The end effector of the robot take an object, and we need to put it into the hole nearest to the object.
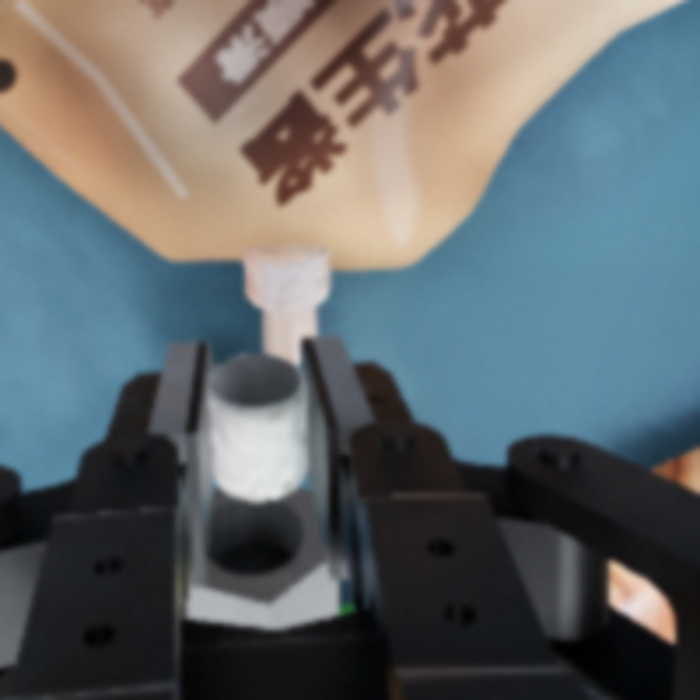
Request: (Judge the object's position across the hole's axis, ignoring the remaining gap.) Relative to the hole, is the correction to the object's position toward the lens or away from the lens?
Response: Away from the lens
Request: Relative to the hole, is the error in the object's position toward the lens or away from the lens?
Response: Toward the lens
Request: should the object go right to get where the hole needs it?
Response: no
